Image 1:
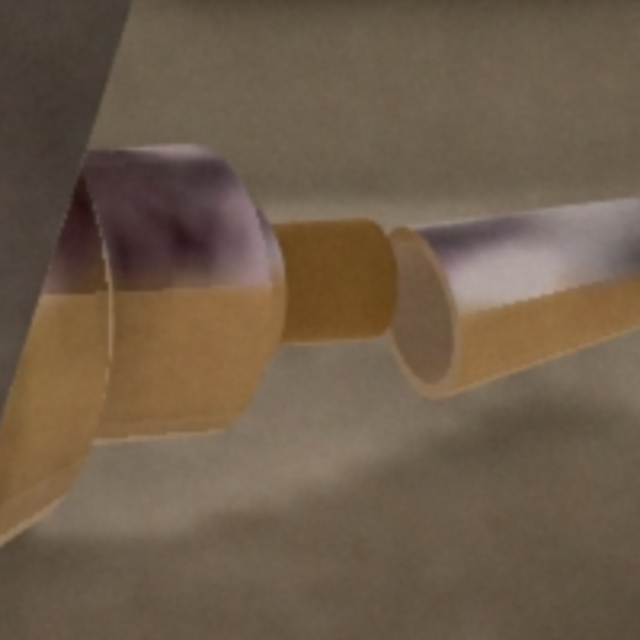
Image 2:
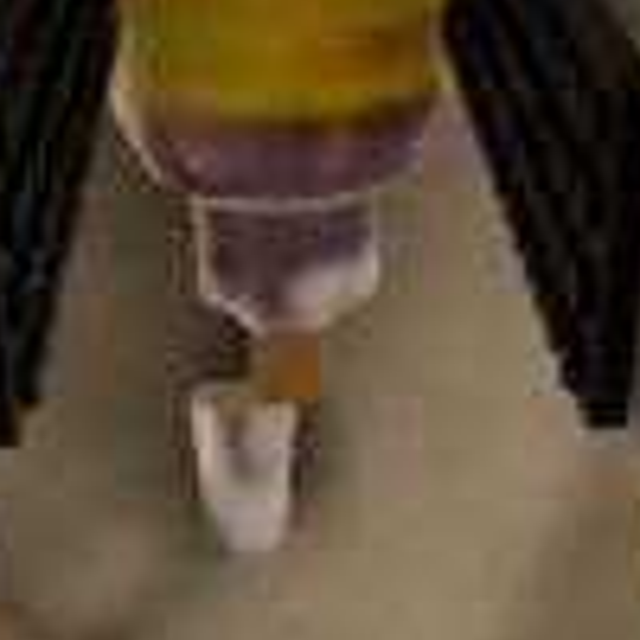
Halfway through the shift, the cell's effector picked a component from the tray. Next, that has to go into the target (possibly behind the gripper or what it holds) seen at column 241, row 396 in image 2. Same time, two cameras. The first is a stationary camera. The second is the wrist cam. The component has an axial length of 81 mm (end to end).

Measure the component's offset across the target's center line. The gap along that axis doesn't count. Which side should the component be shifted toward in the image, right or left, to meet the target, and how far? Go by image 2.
Left, 5.1 mm
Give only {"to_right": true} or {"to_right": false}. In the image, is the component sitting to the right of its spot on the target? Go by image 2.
{"to_right": true}
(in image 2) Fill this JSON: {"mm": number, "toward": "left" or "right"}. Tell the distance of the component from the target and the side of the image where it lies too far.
{"mm": 5.1, "toward": "right"}
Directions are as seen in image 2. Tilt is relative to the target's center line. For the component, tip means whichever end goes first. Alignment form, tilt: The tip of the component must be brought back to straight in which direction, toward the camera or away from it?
The tip must be brought back 10° toward the camera.
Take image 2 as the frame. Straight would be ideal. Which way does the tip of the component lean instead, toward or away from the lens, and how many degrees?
Away from the lens, 10°
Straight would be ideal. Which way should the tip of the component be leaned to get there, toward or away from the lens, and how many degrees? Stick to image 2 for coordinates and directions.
Toward the lens, 10°
